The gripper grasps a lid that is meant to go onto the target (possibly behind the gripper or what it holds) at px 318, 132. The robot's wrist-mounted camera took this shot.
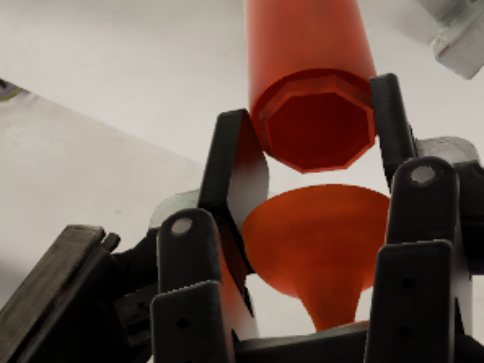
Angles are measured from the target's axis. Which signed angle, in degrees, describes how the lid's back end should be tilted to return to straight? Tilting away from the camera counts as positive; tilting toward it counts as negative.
-6°
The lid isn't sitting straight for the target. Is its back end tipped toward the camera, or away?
Away
